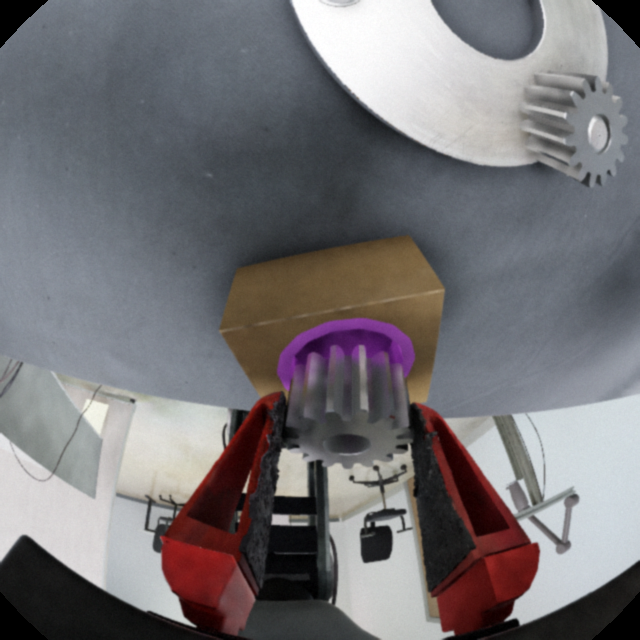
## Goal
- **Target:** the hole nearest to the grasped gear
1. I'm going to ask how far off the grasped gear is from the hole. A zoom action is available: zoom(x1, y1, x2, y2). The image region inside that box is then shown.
zoom(190, 280, 430, 520)
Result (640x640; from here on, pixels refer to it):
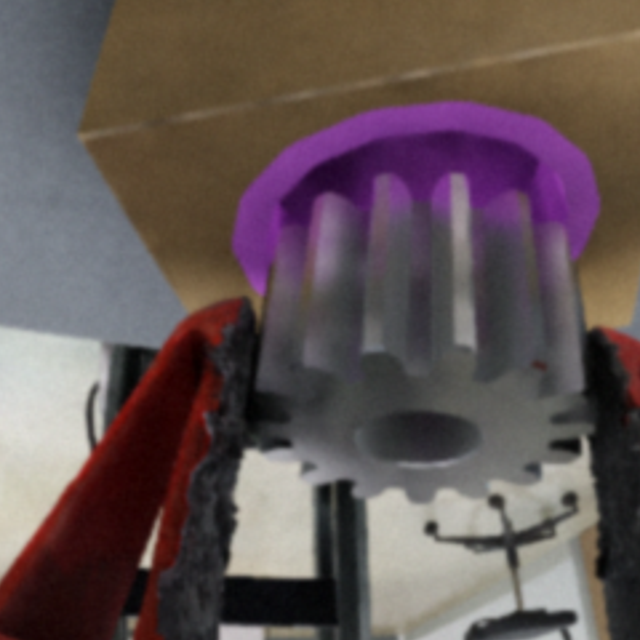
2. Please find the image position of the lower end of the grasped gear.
x=423, y=279
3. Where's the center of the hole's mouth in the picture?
x=419, y=239
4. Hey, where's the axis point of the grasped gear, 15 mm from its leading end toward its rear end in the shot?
x=421, y=371
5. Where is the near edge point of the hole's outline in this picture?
x=403, y=133
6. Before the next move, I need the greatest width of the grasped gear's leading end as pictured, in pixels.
305 px
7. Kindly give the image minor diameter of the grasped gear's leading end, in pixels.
189 px
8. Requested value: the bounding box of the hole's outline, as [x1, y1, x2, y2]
[266, 131, 567, 319]
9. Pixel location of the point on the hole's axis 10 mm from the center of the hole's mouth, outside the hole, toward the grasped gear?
x=428, y=297
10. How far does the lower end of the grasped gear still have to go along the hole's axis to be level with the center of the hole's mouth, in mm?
7.3 mm
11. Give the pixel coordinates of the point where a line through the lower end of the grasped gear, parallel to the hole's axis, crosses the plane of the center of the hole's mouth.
x=416, y=237
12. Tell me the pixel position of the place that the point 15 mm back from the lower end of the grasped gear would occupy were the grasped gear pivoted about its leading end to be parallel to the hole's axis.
x=437, y=374
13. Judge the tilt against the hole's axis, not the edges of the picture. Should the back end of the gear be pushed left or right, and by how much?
Right, 7°
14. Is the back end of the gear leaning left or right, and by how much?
Left, 7°
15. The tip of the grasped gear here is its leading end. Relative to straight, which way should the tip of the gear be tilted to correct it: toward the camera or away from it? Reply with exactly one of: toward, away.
toward
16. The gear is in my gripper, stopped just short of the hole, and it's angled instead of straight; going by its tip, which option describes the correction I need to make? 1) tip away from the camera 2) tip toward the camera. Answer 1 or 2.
2
